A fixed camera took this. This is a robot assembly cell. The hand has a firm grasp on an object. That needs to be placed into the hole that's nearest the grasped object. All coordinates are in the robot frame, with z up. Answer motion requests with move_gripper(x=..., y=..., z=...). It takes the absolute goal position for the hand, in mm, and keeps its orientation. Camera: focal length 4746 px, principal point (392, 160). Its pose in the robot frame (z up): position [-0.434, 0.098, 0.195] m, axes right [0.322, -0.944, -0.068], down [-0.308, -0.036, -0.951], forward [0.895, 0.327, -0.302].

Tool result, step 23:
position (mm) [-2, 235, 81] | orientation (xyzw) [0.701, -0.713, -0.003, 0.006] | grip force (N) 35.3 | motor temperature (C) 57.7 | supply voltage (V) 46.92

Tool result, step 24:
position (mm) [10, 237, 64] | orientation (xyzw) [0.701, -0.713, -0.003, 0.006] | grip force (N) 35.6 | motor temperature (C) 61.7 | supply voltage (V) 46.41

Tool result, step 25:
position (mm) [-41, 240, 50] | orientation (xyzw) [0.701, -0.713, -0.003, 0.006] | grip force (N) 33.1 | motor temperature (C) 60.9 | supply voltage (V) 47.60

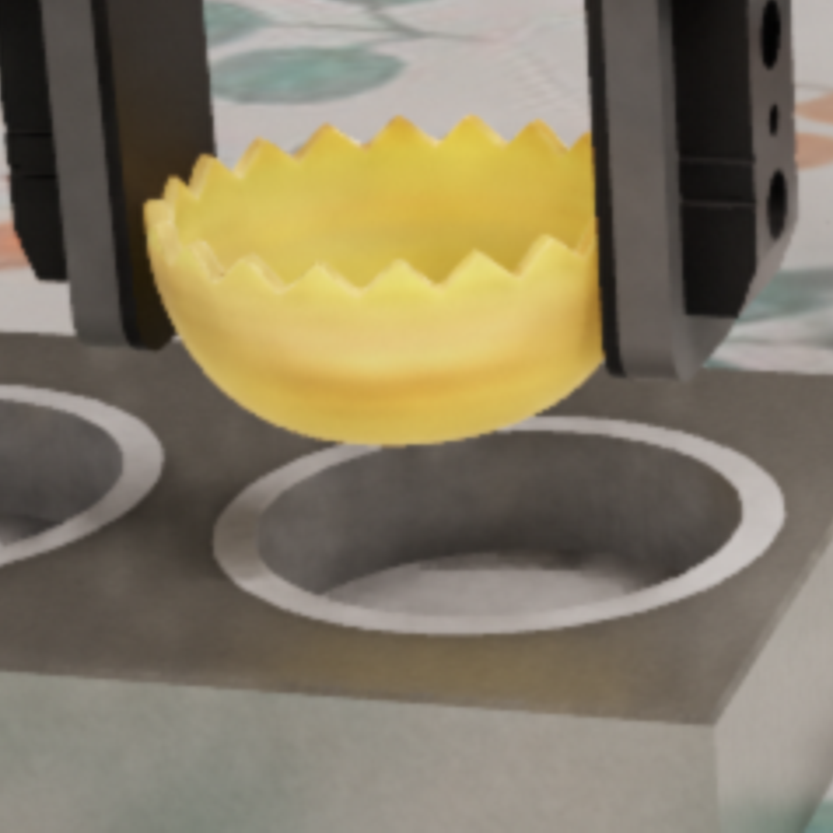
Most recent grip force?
33.1 N

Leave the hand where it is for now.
move_gripper(x=-41, y=240, z=50)

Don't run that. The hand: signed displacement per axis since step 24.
[-51, 3, -14]

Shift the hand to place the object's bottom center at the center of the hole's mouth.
move_gripper(x=-32, y=235, z=35)
